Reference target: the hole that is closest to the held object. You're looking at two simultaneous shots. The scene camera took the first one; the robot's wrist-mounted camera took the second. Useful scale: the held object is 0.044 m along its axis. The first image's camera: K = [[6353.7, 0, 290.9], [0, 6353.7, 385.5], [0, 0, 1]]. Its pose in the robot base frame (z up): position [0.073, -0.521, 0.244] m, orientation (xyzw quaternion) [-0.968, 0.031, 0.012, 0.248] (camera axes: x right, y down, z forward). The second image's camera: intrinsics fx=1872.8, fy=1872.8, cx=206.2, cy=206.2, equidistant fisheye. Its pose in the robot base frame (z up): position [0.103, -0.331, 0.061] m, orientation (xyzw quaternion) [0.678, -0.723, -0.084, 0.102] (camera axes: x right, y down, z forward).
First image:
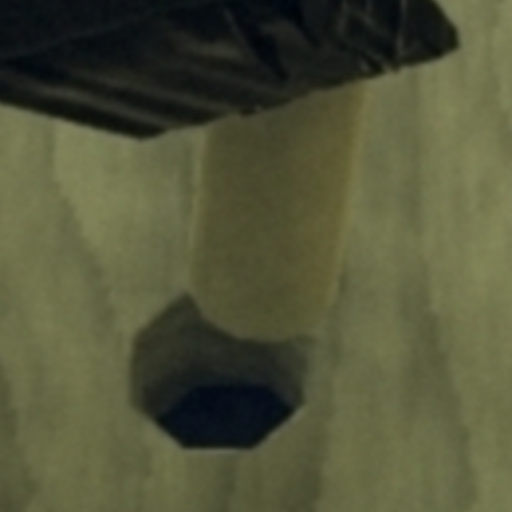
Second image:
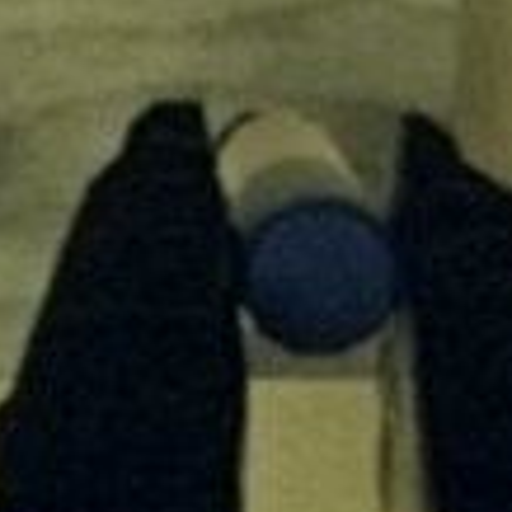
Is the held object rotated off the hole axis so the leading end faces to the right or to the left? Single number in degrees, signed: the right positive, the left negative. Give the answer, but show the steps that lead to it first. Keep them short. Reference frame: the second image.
Leading end at (278, 170)
30 mm back along its center line: (303, 235)
If it were straight, that would be at (313, 291)
The difference has a component of 10.4 px to the left
At about 16.77 px/mm, that's 10.4 / 16.77 = 0.6 mm
Its back end leans asin(0.6 / 30) = 1° that way, so its leading end points to the right
Answer: 1
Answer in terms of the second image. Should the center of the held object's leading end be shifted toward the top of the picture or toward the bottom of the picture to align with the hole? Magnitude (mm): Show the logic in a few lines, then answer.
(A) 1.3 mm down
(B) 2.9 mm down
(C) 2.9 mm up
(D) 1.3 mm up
Leading end at (278, 170), hole at (270, 173)
Gap along the axis ≈ 10.6 mm
Pushed straight in, it lands at (268, 138)
Its miss has a component of 35.0 px toward the top of the picture
Scale that way ≈ 12.05 px/mm
Offset = 35.0 / 12.05 = 2.9 mm
Answer: B
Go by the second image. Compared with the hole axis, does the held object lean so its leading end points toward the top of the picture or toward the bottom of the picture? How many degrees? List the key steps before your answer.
Leading end at (278, 170)
30 mm back along its center line: (303, 235)
If it were straight, that would be at (313, 291)
The difference has a component of 55.2 px toward the top of the picture
At about 16.11 px/mm, that's 55.2 / 16.11 = 3.4 mm
Its back end leans asin(3.4 / 30) = 7° that way, so its leading end points toward the bottom of the picture
Answer: 7 degrees down
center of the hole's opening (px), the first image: (220, 369)
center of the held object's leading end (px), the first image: (261, 278)
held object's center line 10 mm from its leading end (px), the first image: (274, 187)
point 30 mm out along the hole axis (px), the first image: (194, 107)
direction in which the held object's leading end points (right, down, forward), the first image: [-0.08, 0.50, 0.87]
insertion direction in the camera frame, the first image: [0.04, 0.48, 0.88]
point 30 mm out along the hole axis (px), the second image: (300, 284)
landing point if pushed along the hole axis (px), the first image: (269, 367)
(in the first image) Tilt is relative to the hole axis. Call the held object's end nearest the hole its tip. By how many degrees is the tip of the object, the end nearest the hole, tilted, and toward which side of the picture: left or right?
7° to the left
